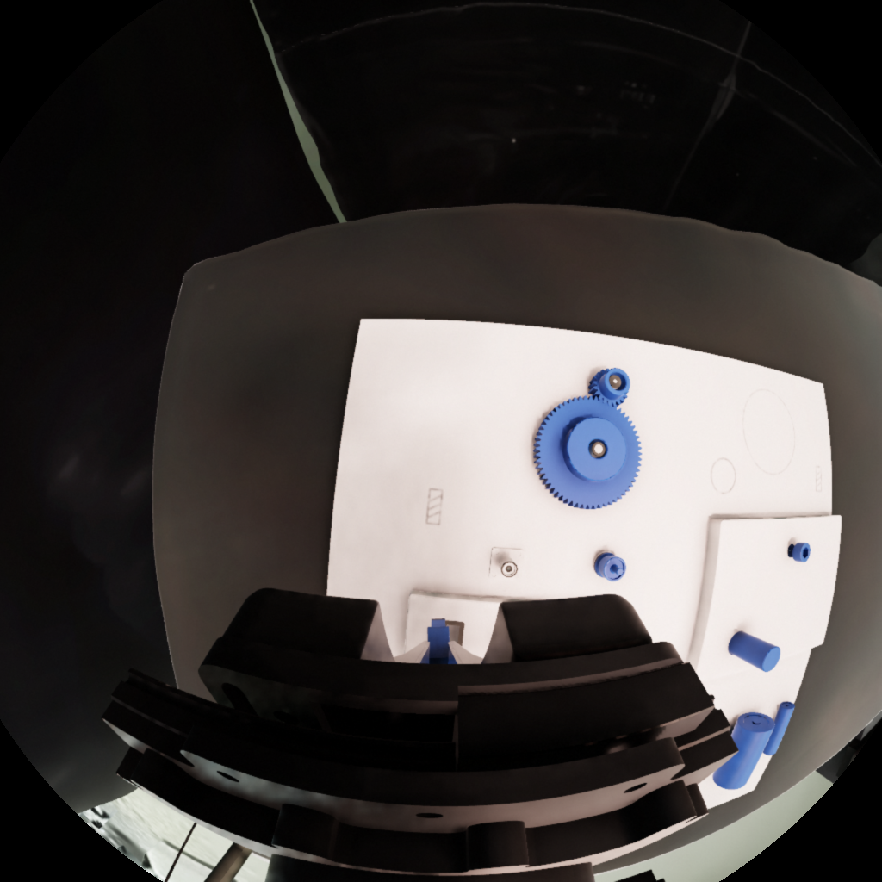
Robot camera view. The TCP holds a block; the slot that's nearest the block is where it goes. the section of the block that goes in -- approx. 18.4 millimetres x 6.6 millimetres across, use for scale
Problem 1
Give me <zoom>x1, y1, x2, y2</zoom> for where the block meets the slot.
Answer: <zoom>370, 540, 500, 670</zoom>
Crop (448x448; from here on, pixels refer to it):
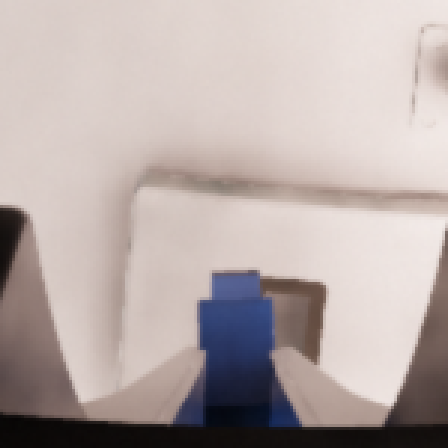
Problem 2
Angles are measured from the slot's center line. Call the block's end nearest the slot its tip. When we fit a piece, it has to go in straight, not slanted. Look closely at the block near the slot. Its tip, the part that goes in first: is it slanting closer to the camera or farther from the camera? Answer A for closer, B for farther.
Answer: A
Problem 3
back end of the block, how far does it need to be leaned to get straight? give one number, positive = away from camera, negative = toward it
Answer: -10.7°
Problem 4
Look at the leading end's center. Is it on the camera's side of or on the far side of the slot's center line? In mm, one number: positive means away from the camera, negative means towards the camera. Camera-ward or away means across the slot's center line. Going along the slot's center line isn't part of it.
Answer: -11.2
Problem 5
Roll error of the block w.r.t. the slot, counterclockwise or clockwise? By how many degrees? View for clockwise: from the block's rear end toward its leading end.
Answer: counterclockwise, 6.7°
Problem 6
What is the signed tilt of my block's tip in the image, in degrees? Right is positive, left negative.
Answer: -7.2°
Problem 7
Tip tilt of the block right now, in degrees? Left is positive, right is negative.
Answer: +7.2°
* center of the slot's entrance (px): (279, 348)
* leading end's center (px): (237, 325)
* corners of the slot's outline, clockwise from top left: (261, 290), (310, 295), (297, 404), (250, 399)
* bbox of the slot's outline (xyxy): [250, 290, 310, 404]
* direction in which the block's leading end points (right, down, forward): [-0.01, -0.04, 1.00]
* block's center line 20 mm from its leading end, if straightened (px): (222, 380)
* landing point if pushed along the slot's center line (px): (250, 277)
